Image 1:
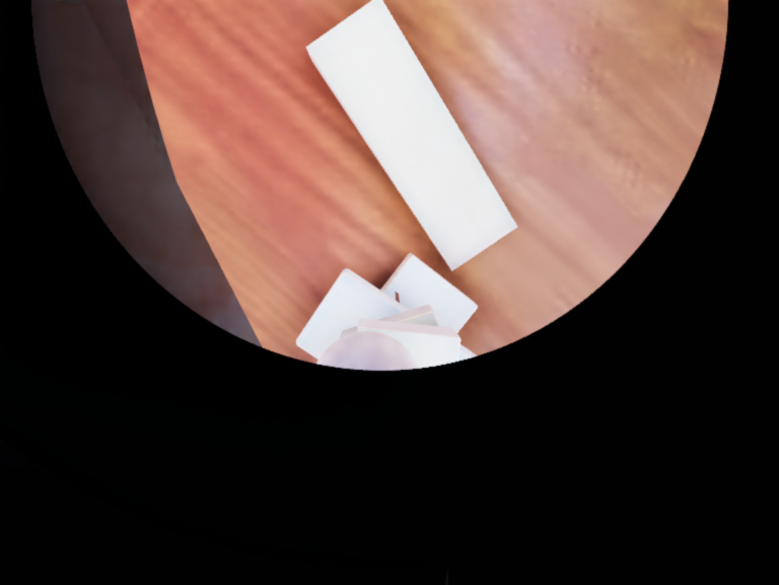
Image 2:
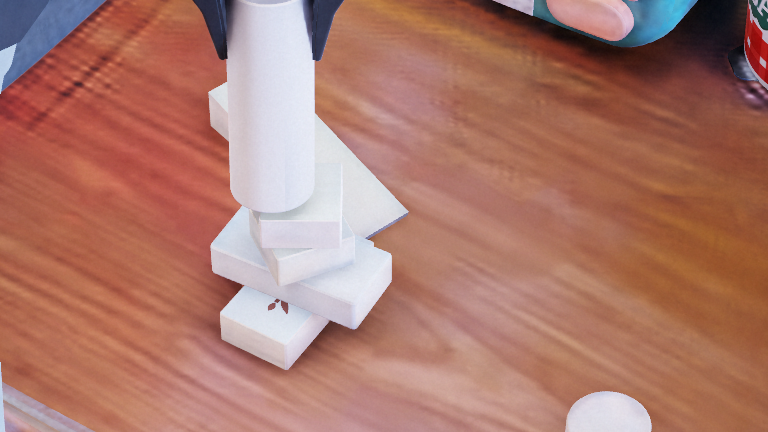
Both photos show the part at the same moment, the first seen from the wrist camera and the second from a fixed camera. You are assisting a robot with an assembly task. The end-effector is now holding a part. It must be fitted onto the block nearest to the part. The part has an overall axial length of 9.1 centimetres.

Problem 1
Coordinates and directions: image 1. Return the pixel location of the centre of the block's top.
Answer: (403, 384)
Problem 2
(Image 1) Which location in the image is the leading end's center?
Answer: (366, 385)
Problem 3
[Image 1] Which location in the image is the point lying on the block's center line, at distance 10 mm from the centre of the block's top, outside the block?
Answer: (405, 394)
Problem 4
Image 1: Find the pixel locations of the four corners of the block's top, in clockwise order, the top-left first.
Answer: (356, 326), (461, 337), (449, 440), (346, 430)
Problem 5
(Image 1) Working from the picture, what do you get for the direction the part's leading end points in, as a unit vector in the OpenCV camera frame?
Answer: [-0.03, -0.04, 1.00]
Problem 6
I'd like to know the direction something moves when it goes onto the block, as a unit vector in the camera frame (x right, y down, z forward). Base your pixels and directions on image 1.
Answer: [-0.02, -0.13, 0.99]
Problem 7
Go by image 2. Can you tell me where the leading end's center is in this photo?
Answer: (272, 187)
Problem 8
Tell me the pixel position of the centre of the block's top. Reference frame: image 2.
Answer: (301, 191)
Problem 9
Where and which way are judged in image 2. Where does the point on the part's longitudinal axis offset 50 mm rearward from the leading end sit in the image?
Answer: (268, 76)
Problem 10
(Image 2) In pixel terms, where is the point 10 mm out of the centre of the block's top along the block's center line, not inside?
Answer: (300, 171)
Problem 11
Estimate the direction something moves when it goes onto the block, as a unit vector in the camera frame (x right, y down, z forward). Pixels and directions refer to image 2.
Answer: [0.00, 0.70, 0.72]
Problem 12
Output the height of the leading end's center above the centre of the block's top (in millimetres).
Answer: 2.9 mm
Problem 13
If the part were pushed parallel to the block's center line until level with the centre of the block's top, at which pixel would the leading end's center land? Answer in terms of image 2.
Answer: (272, 192)
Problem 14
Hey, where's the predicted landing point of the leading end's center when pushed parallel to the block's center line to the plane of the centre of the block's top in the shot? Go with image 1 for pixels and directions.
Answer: (366, 383)
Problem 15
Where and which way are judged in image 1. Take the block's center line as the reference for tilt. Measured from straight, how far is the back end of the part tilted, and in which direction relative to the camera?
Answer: 5°, toward the camera
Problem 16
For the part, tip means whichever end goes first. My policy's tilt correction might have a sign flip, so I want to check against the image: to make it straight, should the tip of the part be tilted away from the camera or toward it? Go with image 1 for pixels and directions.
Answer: The tip should be tilted toward the camera.
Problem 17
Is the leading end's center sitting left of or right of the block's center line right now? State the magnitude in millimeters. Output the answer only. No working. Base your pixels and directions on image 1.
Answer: left, 10.2 mm
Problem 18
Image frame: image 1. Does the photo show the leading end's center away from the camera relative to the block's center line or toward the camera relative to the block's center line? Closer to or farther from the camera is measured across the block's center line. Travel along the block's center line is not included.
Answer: toward
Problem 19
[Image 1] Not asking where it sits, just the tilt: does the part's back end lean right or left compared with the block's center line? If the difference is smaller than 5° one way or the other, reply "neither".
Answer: neither
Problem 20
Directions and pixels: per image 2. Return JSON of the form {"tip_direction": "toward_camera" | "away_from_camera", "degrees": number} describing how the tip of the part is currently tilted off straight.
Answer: {"tip_direction": "toward_camera", "degrees": 5}
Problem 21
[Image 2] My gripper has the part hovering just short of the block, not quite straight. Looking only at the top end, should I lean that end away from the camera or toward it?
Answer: Toward the camera.
